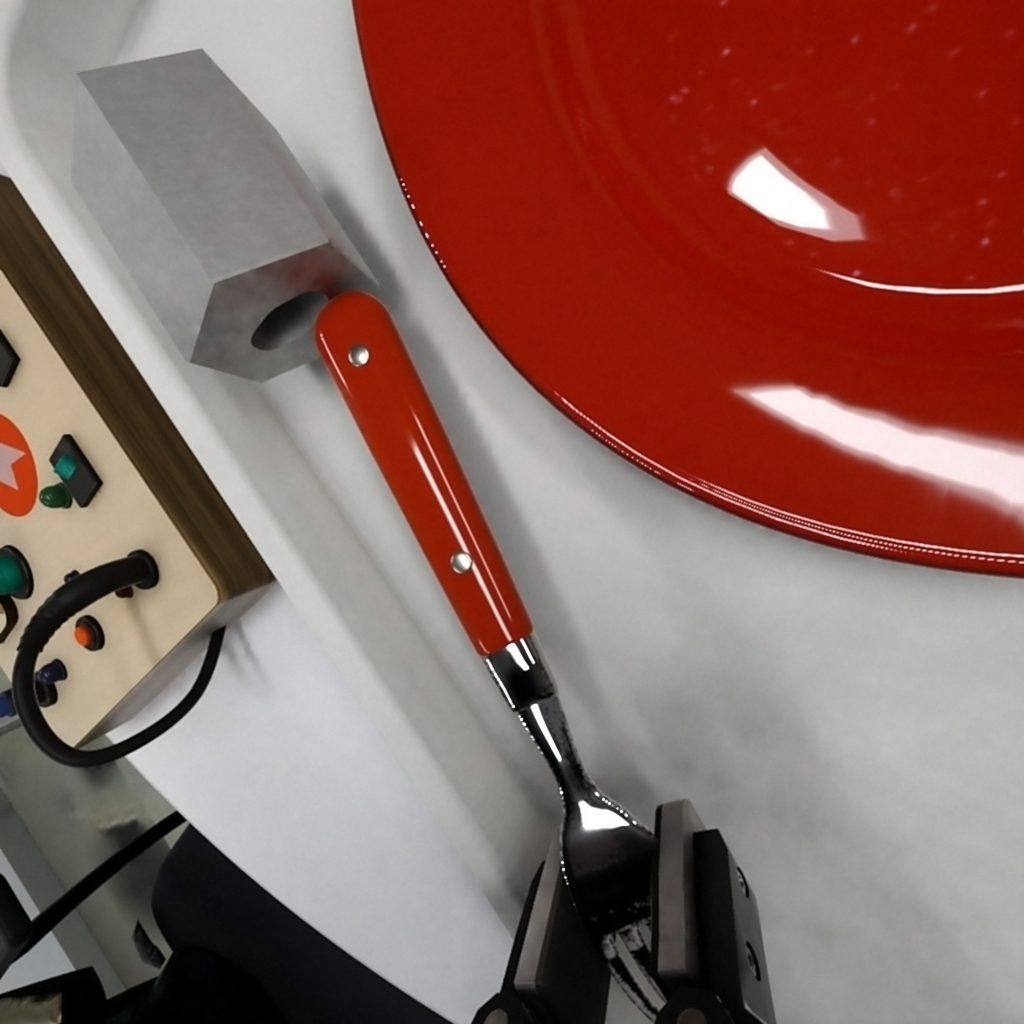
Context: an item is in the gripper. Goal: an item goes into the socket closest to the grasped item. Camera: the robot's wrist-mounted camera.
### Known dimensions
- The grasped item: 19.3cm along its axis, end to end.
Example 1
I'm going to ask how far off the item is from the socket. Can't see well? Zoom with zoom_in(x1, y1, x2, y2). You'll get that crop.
zoom_in(130, 250, 500, 620)
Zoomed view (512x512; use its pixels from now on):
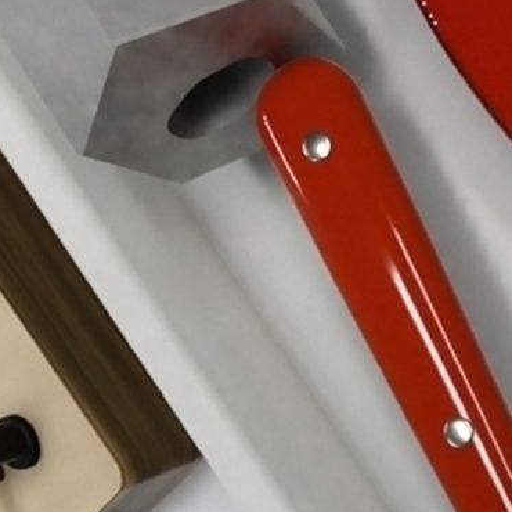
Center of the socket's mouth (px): (222,99)
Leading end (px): (288,67)
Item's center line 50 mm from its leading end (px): (418,335)
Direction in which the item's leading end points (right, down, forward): [-0.44, -0.90, 0.05]
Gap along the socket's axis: 0.4 mm
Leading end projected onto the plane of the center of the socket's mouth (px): (287,65)

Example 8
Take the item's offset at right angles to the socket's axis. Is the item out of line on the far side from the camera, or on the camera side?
On the far side from the camera, 0.7 mm.

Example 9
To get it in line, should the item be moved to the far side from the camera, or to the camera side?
To the camera side, 0.7 mm.

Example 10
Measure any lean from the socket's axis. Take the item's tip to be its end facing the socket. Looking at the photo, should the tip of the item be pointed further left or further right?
It should be pointed further left.
